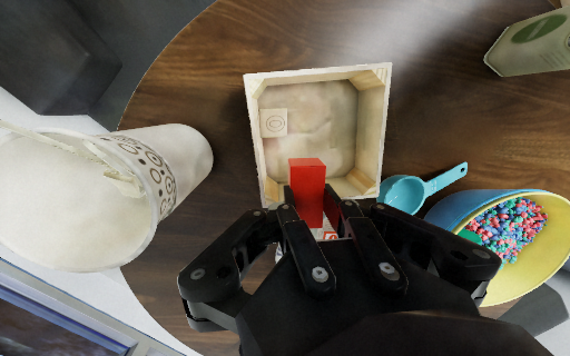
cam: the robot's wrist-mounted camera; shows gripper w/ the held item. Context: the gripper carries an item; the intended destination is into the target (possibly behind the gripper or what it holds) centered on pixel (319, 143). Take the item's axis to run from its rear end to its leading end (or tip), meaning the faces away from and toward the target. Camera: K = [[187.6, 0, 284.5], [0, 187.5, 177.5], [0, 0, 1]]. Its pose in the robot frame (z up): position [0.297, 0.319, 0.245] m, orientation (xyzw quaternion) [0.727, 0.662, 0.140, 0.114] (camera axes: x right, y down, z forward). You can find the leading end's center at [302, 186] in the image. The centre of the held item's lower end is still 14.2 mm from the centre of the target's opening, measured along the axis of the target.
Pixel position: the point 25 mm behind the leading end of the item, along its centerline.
[307, 198]
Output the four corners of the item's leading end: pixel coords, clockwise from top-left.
[287, 158], [318, 157], [316, 212], [288, 214]
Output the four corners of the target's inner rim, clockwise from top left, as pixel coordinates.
[248, 79], [387, 67], [375, 193], [265, 204]
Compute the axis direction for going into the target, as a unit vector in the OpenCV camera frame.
[-0.05, -0.35, 0.93]
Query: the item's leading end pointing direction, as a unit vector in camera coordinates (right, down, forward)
[-0.07, -0.34, 0.94]
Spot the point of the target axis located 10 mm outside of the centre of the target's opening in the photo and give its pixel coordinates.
[321, 145]
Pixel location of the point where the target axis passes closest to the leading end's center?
[323, 146]
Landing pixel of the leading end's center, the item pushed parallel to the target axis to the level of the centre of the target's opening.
[300, 181]
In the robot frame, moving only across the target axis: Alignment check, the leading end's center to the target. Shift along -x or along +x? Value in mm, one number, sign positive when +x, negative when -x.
-38.5
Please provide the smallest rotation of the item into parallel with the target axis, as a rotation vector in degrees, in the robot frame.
[1, 1, 0]
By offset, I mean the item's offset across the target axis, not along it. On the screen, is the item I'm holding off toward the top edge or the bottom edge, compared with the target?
bottom
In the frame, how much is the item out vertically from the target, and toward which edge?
40.1 mm, toward the bottom edge
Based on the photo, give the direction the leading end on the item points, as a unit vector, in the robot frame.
[0.01, -0.02, -1.00]
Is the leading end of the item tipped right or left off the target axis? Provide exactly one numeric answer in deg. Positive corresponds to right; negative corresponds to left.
-1
